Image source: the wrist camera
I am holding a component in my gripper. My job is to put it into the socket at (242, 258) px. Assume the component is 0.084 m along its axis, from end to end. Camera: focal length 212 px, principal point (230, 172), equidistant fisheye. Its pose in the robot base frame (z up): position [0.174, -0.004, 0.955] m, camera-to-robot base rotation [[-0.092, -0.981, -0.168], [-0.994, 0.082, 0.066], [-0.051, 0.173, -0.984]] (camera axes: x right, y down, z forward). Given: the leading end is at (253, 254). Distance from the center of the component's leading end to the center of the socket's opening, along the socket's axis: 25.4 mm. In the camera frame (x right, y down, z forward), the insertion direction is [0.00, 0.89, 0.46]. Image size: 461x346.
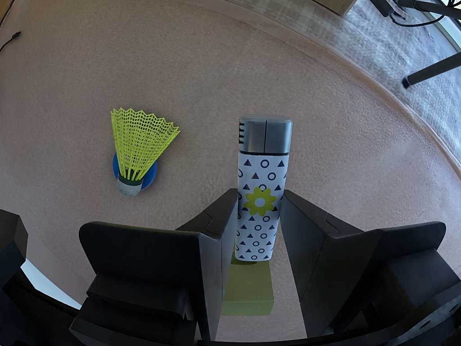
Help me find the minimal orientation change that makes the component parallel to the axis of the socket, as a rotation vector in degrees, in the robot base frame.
[0, 0, 0]

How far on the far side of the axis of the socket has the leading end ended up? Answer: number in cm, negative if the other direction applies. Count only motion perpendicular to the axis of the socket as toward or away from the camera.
-1.80

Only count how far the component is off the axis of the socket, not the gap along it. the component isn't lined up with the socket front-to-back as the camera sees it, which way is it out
forward, toward the camera

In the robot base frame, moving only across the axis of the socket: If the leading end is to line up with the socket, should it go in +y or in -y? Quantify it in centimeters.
0.49 cm +y

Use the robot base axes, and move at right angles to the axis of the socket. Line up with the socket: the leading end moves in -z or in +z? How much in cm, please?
1.76 cm -z

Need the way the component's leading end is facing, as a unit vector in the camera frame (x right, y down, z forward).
[-0.01, 0.89, 0.46]

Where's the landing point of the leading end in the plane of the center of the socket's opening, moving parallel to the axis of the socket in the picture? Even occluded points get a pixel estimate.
(250, 277)

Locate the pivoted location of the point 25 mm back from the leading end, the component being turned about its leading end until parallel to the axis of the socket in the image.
(256, 225)
